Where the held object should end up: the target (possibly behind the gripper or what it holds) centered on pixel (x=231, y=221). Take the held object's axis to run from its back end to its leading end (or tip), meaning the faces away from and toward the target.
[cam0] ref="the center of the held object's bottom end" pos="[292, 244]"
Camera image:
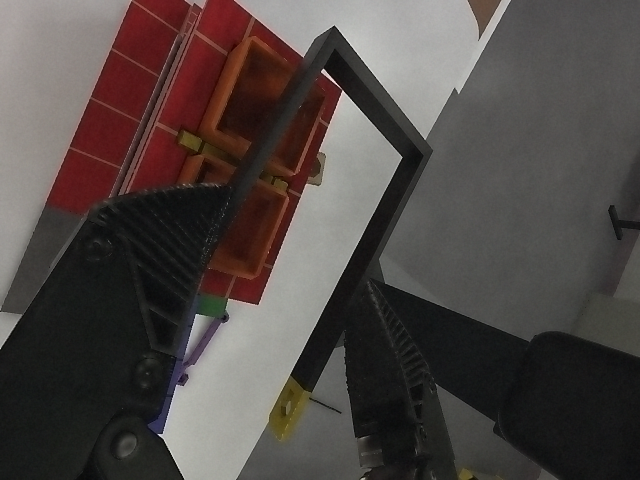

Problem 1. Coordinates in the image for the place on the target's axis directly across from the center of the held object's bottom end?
[236, 223]

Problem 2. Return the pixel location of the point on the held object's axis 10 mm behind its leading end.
[303, 248]

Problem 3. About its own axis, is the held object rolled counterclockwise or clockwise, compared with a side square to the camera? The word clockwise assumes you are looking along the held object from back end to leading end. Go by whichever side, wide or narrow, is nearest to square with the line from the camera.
clockwise

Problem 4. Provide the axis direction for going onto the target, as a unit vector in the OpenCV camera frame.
[-0.55, -0.18, 0.82]

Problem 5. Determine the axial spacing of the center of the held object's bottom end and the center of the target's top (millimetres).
5.8 mm

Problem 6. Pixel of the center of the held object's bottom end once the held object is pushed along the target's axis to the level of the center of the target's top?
[286, 242]

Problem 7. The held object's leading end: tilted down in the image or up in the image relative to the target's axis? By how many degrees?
down, 1°

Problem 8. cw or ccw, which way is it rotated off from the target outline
cw

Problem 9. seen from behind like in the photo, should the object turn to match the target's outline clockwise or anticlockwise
anticlockwise

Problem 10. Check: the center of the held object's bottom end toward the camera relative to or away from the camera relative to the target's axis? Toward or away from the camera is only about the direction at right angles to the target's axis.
away

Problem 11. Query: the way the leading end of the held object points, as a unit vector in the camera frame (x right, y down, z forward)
[-0.55, -0.16, 0.82]
